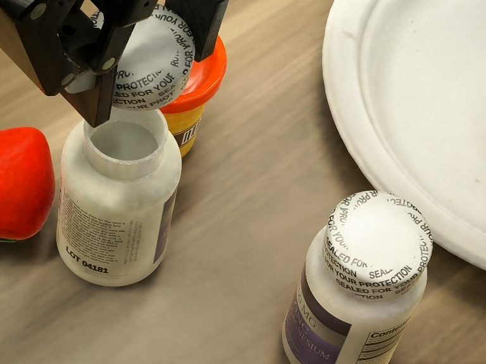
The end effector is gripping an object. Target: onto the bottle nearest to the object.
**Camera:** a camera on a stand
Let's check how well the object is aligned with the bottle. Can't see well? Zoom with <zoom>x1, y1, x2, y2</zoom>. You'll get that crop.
<zoom>10, 0, 260, 250</zoom>
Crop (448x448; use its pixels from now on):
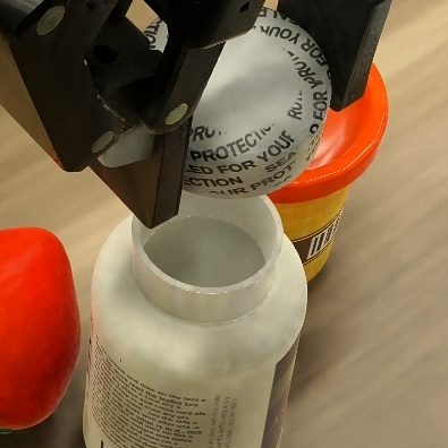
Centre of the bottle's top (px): (207, 230)
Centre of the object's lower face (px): (225, 124)
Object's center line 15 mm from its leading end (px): (231, 79)
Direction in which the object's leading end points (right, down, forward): [-0.14, 0.52, 0.84]
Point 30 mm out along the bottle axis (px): (219, 143)
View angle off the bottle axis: 35 degrees
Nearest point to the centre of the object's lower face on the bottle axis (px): (220, 140)
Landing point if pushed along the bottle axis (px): (212, 215)
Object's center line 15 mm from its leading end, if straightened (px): (231, 77)
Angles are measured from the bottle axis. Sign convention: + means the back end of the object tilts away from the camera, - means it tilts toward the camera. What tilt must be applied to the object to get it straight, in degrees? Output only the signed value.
+2
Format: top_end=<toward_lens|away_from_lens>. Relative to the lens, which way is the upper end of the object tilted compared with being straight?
top_end=toward_lens
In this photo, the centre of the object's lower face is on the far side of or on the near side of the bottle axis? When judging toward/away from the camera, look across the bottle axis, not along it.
Far side
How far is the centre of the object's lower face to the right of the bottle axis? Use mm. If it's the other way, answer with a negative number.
1
